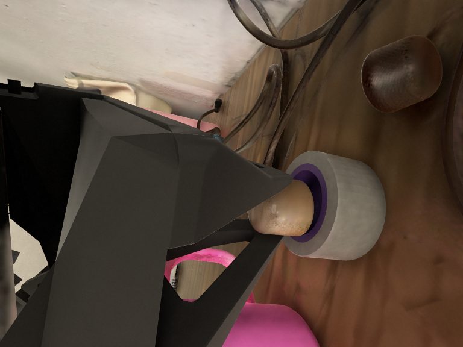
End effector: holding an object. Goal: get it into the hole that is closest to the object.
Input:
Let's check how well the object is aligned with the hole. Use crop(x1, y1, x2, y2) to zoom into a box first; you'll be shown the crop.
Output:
crop(210, 120, 340, 250)
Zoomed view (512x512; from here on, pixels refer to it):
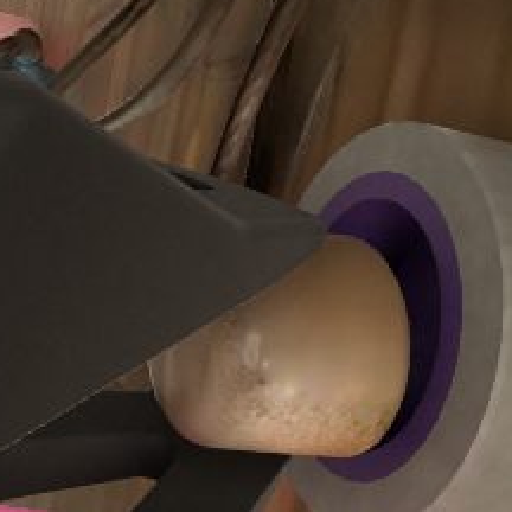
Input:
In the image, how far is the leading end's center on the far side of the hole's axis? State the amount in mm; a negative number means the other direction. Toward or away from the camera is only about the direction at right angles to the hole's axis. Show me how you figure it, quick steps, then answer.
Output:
Leading end at [349, 344], hole at [359, 322]
Gap along the axis ≈ 2.4 mm
Pushed straight in, it lands at [366, 347]
Its miss has a component of 10.1 px closer to the camera
Scale that way ≈ 4.65 px/mm
Offset = 10.1 / 4.65 = 2.2 mm
Final answer: -2.2
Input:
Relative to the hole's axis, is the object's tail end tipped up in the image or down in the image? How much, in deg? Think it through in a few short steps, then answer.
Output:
Leading end at [349, 344]
20 mm back along its center line: [198, 335]
If it were straight, that would be at [198, 322]
The difference has a component of 12.9 px down in the image
At about 8.73 px/mm, that's 12.9 / 8.73 = 1.5 mm
Its tail end leans asin(1.5 / 20) = 4° that way, so its leading end points up in the image
Final answer: down, 4 degrees
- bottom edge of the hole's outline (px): [343, 450]
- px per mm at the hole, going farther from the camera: 4.6
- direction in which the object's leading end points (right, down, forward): [0.95, 0.10, 0.30]
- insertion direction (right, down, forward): [0.95, 0.17, 0.28]
